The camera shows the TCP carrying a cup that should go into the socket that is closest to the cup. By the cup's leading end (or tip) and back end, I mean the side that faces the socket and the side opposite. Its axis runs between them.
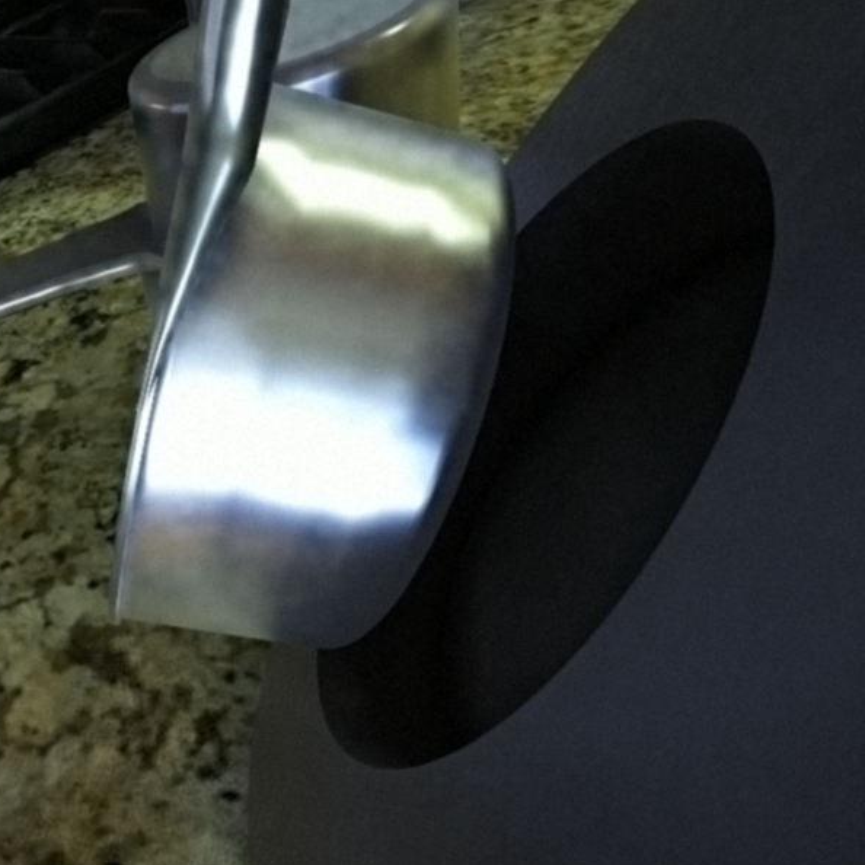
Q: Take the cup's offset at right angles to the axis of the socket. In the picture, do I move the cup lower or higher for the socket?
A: Move it lower in the picture.
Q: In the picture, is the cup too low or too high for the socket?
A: It's too high in the picture.
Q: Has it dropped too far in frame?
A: No
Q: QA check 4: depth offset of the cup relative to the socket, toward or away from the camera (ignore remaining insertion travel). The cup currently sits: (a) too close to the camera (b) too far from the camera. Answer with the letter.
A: b
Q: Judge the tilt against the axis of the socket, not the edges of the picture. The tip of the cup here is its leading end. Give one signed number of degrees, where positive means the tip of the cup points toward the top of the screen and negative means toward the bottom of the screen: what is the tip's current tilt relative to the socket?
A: 9
